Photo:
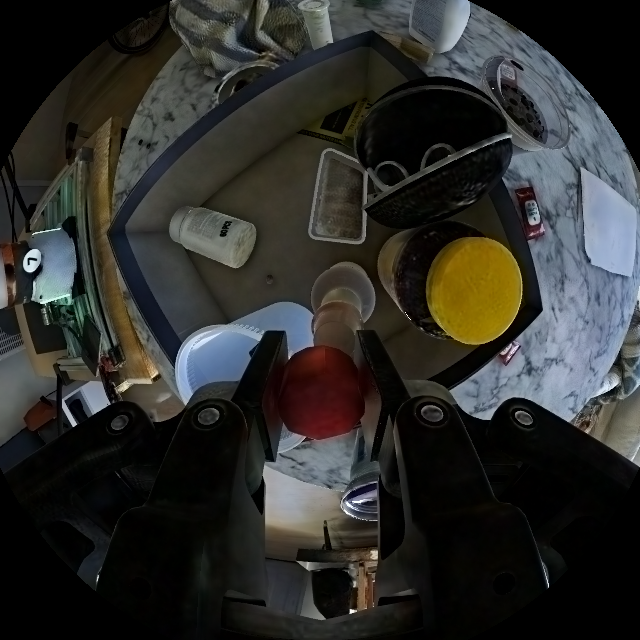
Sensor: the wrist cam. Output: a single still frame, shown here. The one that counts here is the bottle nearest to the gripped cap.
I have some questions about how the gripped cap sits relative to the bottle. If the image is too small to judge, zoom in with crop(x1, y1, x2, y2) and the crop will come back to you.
crop(260, 310, 420, 470)
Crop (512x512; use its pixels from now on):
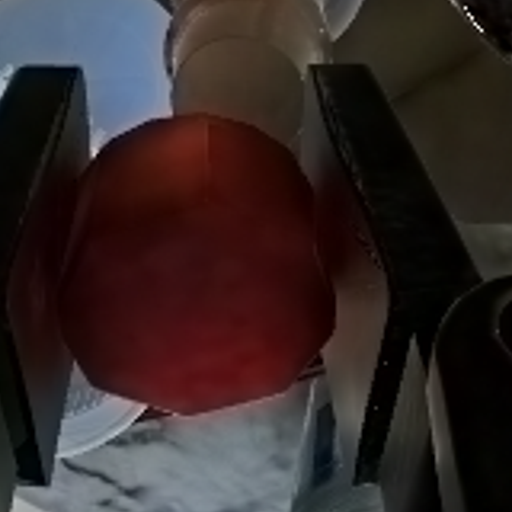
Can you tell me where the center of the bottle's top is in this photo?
(239, 102)
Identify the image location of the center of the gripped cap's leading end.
(193, 223)
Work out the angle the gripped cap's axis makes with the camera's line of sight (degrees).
36
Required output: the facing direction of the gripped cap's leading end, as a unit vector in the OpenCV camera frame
[-0.01, -0.37, 0.93]
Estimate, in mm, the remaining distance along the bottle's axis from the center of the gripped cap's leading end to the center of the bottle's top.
28.3 mm
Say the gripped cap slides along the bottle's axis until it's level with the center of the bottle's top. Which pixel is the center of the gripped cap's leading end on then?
(221, 113)
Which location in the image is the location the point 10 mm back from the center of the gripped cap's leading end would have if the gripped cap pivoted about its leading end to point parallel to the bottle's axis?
(177, 280)
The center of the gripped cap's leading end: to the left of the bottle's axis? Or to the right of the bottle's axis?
Left
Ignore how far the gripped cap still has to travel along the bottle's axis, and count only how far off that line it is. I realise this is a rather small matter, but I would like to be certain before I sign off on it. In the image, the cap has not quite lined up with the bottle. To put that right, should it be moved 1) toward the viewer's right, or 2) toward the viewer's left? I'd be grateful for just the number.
1
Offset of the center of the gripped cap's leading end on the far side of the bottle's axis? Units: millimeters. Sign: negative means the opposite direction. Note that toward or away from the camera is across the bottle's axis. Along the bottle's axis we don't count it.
2.0
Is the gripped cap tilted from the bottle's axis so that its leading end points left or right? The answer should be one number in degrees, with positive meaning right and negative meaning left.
-9
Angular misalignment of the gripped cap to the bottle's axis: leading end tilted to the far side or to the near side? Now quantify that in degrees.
3° to the near side
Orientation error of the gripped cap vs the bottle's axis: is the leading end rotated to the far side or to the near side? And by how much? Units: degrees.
3° to the near side
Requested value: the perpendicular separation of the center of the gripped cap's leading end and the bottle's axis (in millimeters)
2.8
